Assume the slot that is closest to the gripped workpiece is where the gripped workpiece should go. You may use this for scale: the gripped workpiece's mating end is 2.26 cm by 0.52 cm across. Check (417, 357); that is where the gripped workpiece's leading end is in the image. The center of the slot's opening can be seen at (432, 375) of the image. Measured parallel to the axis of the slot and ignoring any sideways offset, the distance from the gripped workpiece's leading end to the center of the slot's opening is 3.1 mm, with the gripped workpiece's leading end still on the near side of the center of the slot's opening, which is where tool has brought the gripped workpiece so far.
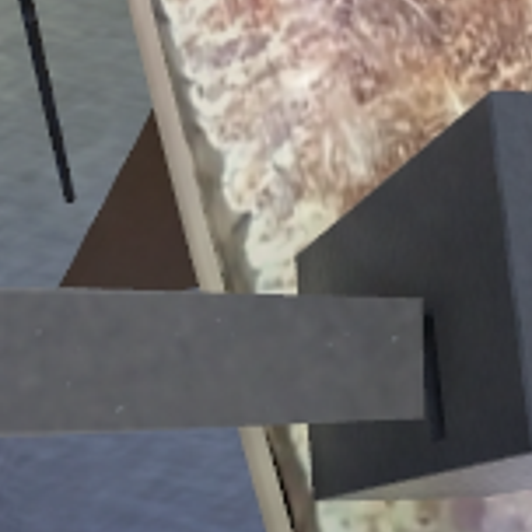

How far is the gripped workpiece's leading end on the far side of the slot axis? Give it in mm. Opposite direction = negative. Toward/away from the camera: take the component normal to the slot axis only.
-0.6

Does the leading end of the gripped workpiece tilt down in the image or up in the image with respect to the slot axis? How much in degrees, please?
0.5° up

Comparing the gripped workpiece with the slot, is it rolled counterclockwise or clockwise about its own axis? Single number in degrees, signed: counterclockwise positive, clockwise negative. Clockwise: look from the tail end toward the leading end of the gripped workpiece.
-11.6
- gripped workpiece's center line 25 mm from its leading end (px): (286, 359)
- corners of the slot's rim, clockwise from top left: (418, 315), (432, 308), (446, 438), (431, 443)
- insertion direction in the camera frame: [0.98, 0.02, 0.21]
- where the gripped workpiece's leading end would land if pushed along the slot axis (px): (433, 357)
